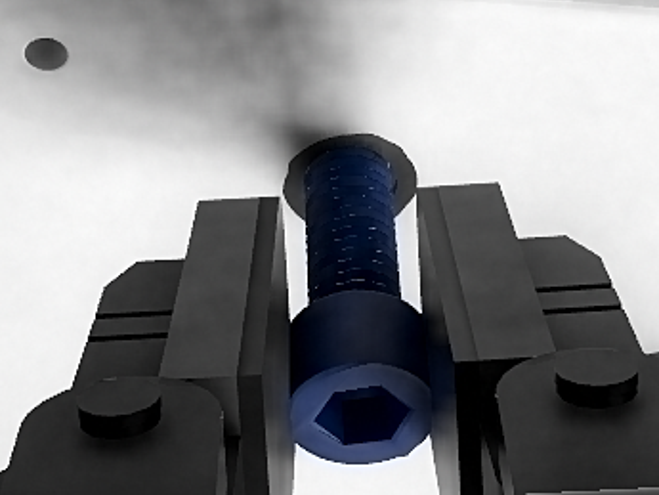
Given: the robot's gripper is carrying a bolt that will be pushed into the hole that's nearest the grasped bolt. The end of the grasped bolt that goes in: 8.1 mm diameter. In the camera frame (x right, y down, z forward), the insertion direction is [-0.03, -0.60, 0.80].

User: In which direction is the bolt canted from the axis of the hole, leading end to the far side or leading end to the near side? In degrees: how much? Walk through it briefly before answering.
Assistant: If it were straight, the bolt would be seen about 45° from end-on
It's seen about 43° from end-on
Its tail end leans 45 - 43 = 2° to the near side, so its leading end points to the far side
Final answer: 2° to the far side
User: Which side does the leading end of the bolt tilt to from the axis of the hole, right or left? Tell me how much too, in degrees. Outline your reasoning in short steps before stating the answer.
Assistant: Leading end at [347, 175]
20 mm back along its center line: [357, 337]
If it were straight, that would be at [354, 344]
The difference has a component of 2.6 px right
At about 11.78 px/mm, that's 2.6 / 11.78 = 0.2 mm
Its tail end leans asin(0.2 / 20) = 1° that way, so its leading end points left
Final answer: 1° left
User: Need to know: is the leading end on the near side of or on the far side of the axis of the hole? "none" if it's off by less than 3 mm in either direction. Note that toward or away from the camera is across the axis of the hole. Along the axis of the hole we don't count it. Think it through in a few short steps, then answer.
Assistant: Leading end at [347, 175], hole at [350, 184]
Gap along the axis ≈ 0.5 mm
Pushed straight in, it lands at [347, 171]
Its miss has a component of 12.4 px to the near side
Scale that way ≈ 7.56 px/mm
Offset = 12.4 / 7.56 = 1.6 mm
Final answer: none
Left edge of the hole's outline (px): [303, 186]
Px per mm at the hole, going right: 10.6
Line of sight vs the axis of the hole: 46°
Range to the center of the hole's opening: 17.7 cm
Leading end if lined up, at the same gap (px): [350, 187]
